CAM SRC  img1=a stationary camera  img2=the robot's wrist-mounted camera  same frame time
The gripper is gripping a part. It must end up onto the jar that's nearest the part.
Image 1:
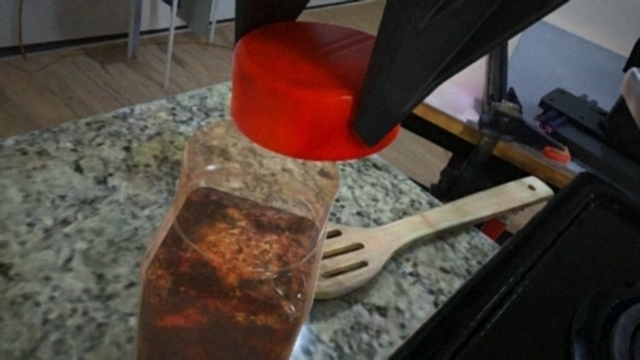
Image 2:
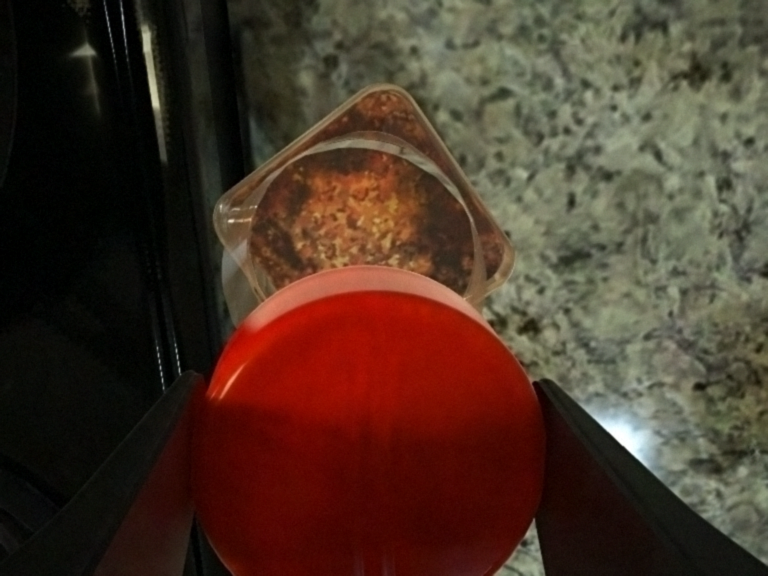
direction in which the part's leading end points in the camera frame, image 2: [-0.10, -0.19, 0.98]
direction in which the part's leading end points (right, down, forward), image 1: [-0.11, 0.80, 0.59]
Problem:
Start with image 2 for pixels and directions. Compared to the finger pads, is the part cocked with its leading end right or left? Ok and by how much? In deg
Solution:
left, 1°
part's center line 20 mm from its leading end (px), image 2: [373, 466]
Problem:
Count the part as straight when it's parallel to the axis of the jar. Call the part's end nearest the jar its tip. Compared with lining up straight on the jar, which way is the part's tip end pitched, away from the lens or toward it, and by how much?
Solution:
Away from the lens, 7°
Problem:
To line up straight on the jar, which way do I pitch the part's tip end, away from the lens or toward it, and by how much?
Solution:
Toward the lens, 7°
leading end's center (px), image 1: [315, 113]
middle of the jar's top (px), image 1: [264, 162]
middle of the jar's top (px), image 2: [353, 283]
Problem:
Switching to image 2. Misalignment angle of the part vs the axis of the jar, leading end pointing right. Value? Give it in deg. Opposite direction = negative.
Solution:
-7
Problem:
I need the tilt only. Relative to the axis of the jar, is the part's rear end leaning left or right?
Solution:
right
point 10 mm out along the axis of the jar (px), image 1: [271, 137]
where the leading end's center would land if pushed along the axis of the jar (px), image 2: [368, 390]
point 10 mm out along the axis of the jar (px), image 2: [348, 299]
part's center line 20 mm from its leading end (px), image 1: [322, 58]
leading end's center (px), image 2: [364, 417]
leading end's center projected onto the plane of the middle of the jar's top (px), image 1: [307, 140]
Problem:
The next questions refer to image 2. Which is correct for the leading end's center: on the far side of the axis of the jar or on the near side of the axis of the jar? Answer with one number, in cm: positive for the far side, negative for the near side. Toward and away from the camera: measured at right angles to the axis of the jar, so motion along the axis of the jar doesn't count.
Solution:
2.15
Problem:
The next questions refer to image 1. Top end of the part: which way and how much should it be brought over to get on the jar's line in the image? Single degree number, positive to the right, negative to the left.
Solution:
10°
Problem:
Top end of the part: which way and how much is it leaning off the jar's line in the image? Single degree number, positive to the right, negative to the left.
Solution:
-10°
